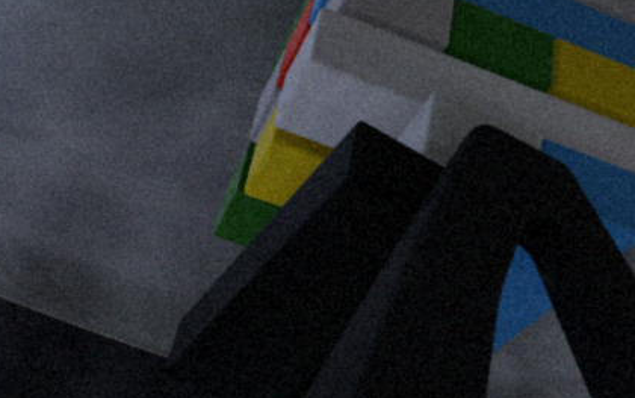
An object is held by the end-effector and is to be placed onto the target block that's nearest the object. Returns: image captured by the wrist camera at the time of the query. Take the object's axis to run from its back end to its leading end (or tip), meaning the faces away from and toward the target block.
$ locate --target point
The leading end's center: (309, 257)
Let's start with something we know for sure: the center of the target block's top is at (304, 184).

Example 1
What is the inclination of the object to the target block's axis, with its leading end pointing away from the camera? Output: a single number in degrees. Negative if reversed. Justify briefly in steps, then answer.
Leading end at (309, 257)
10 mm back along its center line: (297, 315)
If it were straight, that would be at (296, 322)
The difference has a component of 5.8 px closer to the camera
At about 3.58 px/mm, that's 5.8 / 3.58 = 1.6 mm
Its back end leans asin(1.6 / 10) = 9° that way, so its leading end points farther from the camera
So: 9
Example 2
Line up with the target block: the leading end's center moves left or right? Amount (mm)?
left, 3.0 mm
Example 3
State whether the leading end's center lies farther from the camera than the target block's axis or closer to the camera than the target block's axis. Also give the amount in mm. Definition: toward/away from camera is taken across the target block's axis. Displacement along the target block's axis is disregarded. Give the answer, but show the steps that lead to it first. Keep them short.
Leading end at (309, 257), target block at (304, 184)
Gap along the axis ≈ 17.7 mm
Pushed straight on, it lands at (330, 155)
Its miss has a component of 33.8 px closer to the camera
Scale that way ≈ 3.93 px/mm
Offset = 33.8 / 3.93 = 8.6 mm
So: closer, 8.6 mm
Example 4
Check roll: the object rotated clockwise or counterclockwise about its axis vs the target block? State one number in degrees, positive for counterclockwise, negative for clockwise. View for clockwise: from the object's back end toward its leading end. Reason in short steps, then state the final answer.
Across its leading end, its midline runs from (258, 231) to (359, 283)
Matched to the target block, that would run from (254, 236) to (364, 278)
So it's rolled about 10° clockwise
So: -10
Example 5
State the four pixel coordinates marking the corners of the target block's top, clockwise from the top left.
(271, 137), (372, 173), (333, 226), (240, 195)
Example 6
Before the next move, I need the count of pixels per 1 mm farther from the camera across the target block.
3.7
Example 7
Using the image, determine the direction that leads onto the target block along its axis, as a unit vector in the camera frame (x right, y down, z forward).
[0.17, -0.81, 0.57]
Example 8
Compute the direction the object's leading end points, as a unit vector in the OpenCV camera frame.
[0.15, -0.71, 0.69]
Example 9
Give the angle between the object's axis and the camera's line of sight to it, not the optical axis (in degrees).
50 degrees
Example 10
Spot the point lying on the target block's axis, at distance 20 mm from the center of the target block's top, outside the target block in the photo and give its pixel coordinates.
(279, 297)
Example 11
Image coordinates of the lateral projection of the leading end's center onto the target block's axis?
(282, 283)
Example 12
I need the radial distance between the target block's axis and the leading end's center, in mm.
9.1 mm
